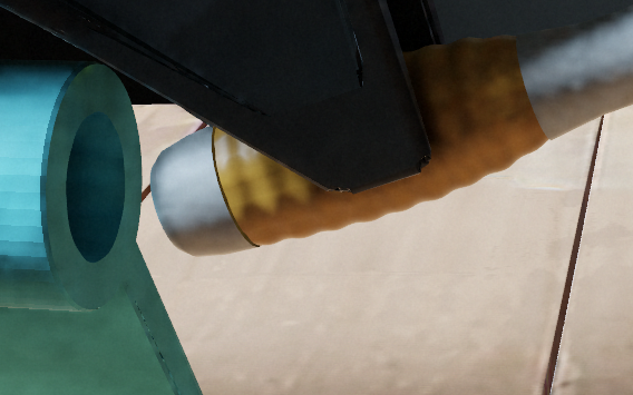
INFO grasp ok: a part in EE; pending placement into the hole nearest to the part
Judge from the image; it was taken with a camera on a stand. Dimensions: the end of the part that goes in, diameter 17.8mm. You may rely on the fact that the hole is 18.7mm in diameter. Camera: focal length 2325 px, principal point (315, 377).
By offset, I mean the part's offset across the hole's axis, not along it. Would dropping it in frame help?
No
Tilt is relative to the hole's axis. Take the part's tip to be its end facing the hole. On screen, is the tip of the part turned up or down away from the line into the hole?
down
